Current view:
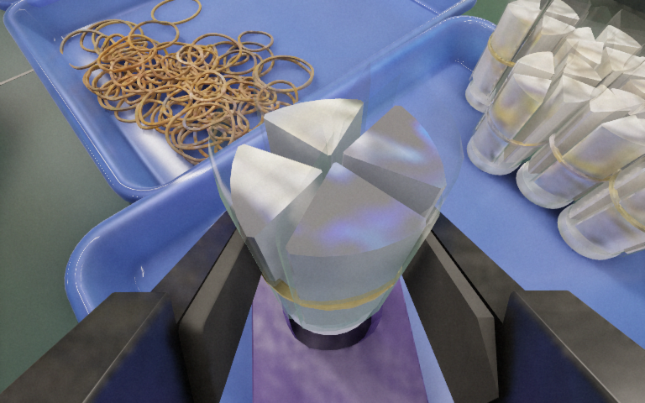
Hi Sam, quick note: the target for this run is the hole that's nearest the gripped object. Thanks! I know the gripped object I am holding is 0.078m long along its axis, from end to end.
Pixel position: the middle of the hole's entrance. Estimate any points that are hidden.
(331, 294)
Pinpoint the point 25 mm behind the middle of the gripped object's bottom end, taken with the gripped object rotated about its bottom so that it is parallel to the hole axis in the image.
(331, 265)
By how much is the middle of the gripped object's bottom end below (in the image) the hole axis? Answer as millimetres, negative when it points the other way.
-2
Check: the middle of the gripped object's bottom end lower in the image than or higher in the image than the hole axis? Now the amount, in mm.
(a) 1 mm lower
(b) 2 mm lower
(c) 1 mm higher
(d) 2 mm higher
d
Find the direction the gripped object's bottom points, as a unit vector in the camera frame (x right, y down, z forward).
[0.01, 0.56, 0.83]
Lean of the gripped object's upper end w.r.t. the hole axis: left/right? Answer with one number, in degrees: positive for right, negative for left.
-1.0
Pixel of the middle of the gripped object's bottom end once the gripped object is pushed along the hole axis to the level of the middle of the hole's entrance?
(328, 289)
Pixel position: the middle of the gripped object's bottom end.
(329, 284)
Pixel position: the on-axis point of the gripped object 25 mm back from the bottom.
(329, 256)
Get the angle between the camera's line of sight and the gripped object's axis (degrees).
19.3
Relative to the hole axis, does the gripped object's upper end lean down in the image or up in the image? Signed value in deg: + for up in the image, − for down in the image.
6.7
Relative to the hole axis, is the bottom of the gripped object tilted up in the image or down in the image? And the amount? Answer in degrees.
6.7° down
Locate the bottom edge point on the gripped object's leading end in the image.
(329, 336)
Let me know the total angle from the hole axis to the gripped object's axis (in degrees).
6.8
